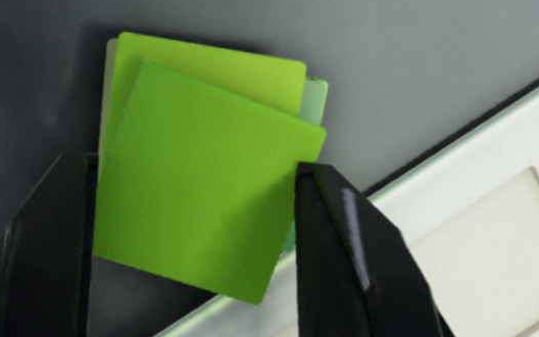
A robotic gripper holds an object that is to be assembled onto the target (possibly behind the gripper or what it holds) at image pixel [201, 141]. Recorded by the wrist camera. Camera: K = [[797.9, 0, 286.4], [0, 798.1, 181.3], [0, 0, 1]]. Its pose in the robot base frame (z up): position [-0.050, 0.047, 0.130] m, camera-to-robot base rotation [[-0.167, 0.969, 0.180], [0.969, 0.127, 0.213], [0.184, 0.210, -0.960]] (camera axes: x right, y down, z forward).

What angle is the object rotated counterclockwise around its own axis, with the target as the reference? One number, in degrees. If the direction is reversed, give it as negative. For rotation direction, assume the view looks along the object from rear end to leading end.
-12

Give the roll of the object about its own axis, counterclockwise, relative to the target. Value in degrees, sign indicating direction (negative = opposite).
-12

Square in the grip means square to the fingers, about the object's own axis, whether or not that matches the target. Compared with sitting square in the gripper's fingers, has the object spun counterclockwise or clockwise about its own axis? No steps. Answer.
Clockwise

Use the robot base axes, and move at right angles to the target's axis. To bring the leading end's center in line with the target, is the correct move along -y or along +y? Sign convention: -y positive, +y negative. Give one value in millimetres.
0.5

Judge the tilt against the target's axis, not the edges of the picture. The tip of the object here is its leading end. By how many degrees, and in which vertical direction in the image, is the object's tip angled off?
3° down

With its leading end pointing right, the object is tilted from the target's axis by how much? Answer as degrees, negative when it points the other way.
-2

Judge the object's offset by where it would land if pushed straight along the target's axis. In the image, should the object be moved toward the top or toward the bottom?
Top

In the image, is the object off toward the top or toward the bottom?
Bottom

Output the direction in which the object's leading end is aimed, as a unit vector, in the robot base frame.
[0.05, -0.03, -1.00]

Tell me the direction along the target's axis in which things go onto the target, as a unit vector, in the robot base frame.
[0.00, 0.00, -1.00]

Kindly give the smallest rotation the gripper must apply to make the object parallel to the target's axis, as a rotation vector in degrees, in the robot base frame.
[2, 3, 0]

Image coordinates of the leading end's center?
[202, 184]

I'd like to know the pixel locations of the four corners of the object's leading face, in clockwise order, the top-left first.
[143, 58], [322, 127], [256, 300], [75, 243]

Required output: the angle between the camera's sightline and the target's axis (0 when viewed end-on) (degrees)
10 deg

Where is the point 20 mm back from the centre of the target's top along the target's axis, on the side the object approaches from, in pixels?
[215, 168]

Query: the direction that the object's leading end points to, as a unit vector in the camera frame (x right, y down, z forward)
[-0.22, -0.16, 0.96]

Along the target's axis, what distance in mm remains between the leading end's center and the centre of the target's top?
Unclear when looking along the axis: probably 1 to 13 mm. A side view would settle it.

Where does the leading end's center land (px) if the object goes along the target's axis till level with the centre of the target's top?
[199, 178]
